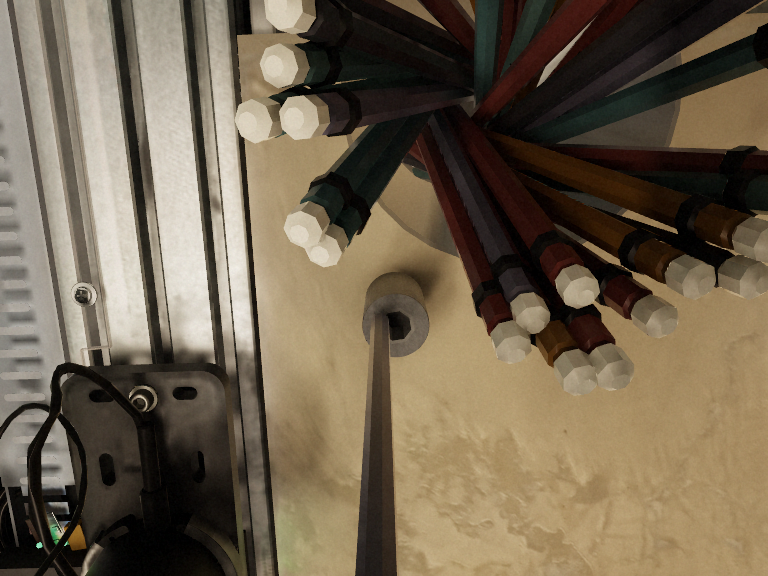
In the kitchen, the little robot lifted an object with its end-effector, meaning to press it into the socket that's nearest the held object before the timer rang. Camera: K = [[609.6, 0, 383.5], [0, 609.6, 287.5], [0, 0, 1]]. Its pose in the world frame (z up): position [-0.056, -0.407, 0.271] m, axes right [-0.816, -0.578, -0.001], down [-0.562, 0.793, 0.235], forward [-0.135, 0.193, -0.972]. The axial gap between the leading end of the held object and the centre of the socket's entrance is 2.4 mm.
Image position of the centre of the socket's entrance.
(395, 326)

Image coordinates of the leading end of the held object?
(380, 320)

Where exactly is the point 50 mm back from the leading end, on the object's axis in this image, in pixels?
(379, 365)

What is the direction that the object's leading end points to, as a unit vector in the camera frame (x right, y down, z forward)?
[0.00, -0.23, 0.97]

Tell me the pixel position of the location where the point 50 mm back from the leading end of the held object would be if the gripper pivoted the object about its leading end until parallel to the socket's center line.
(378, 366)

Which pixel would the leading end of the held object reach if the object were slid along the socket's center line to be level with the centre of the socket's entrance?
(380, 319)

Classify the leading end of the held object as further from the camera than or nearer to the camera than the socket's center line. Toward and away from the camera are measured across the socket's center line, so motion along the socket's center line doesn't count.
nearer

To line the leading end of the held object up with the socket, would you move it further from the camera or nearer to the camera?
further

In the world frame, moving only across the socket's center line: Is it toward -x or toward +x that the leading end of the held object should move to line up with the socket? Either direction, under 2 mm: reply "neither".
-x

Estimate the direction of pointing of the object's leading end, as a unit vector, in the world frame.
[0.00, 0.01, -1.00]

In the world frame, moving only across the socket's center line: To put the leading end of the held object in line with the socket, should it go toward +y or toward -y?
-y

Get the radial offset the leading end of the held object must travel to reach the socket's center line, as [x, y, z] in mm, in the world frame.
[-6.8, -1.2, 0.0]

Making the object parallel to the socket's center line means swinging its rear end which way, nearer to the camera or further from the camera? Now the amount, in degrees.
further, 1 deg

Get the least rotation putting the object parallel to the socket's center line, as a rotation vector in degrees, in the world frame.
[-1, 0, 0]

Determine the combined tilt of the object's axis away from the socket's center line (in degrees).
1 deg
